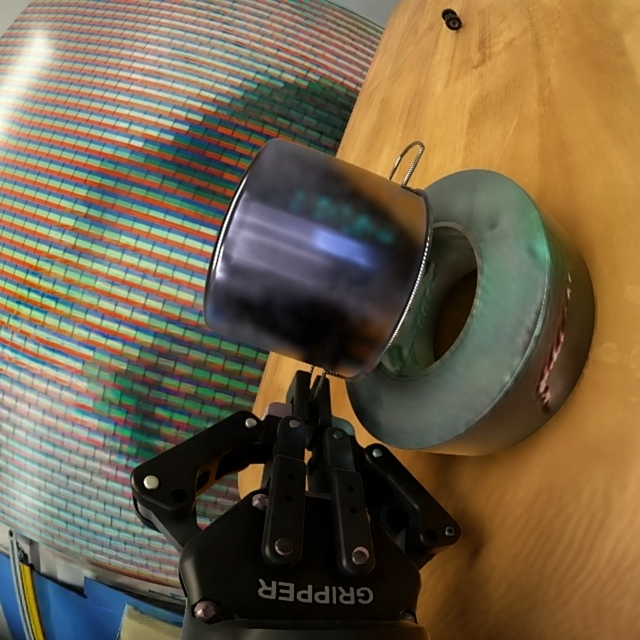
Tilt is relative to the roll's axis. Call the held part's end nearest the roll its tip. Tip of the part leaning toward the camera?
Yes
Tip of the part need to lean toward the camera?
No
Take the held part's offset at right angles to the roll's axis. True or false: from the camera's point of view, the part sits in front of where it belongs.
False
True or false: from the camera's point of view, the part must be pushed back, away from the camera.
False
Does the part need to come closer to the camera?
Yes.
